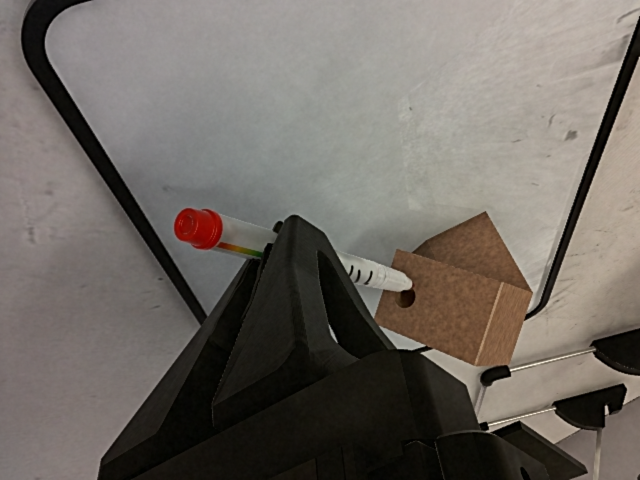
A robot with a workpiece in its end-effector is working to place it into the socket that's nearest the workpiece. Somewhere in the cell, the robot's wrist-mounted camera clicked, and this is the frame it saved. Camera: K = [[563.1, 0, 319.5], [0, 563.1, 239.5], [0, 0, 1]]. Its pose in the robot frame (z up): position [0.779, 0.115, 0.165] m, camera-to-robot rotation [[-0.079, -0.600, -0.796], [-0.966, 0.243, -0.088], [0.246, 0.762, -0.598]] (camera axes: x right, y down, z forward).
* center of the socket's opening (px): [404, 296]
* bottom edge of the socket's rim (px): [402, 307]
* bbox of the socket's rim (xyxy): [394, 285, 415, 308]
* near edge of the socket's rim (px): [415, 298]
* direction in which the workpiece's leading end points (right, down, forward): [0.54, 0.18, 0.82]
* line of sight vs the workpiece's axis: 24°
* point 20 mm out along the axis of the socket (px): [382, 292]
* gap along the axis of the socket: 0.8 mm
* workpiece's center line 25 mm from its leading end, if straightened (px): [385, 279]
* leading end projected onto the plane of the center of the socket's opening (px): [414, 285]
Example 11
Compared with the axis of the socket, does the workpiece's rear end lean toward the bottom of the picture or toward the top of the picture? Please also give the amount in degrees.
1° up
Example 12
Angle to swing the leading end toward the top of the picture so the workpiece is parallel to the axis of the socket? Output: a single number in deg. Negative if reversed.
1
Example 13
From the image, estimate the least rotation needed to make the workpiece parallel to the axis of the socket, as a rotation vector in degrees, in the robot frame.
[0, 0, 1]
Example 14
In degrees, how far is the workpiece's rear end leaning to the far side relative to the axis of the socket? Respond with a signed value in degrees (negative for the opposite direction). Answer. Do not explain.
-1
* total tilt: 1°
